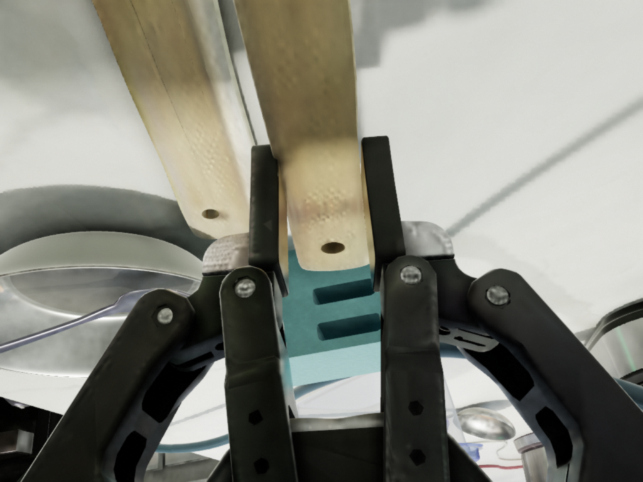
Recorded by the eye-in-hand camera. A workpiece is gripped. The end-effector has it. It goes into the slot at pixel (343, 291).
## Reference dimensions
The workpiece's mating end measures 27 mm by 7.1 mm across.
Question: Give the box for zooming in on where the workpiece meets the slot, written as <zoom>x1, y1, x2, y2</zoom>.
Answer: <zoom>180, 100, 510, 430</zoom>
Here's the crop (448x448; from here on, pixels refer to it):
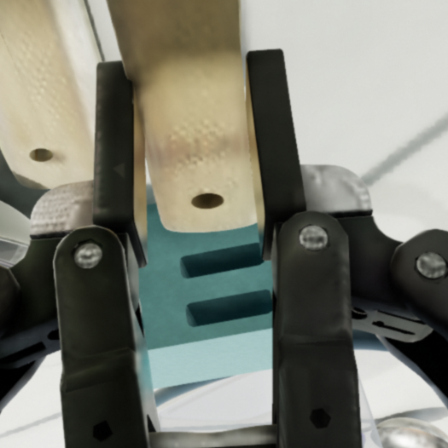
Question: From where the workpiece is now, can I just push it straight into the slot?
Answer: No. Tilt the workpiece's tail end 5.0° to the left, pivoting on its leading end. Roll it 3.9° anticlockwise, as seen from its tail end. Shift the workpiece 1.6 mm to the left and 8.5 mm further from the camera. Then push it straight in.
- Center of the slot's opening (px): (221, 260)
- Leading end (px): (213, 222)
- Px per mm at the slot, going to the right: 3.0
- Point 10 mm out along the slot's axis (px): (217, 248)
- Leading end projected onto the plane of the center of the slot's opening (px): (234, 281)
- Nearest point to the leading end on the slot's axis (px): (198, 199)
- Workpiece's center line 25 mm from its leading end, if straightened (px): (197, 179)
